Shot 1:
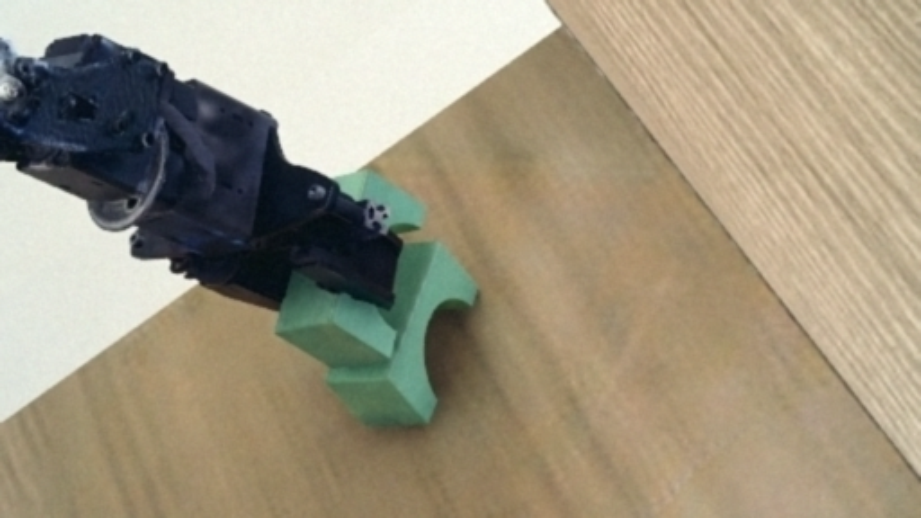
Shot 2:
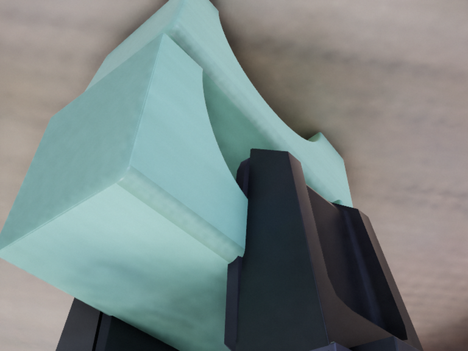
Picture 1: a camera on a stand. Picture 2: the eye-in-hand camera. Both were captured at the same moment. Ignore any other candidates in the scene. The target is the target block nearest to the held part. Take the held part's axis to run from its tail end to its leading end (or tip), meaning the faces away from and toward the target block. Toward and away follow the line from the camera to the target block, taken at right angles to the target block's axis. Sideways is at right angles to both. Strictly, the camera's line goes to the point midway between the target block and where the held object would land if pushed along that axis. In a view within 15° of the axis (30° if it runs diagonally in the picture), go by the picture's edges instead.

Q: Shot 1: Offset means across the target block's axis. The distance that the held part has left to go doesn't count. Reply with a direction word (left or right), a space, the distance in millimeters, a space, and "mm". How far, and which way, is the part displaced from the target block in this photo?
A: right 5.0 mm
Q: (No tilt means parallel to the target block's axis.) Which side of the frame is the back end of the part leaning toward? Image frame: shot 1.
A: Left
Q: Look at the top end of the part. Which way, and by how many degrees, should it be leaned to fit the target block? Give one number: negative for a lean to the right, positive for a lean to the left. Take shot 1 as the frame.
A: -14°
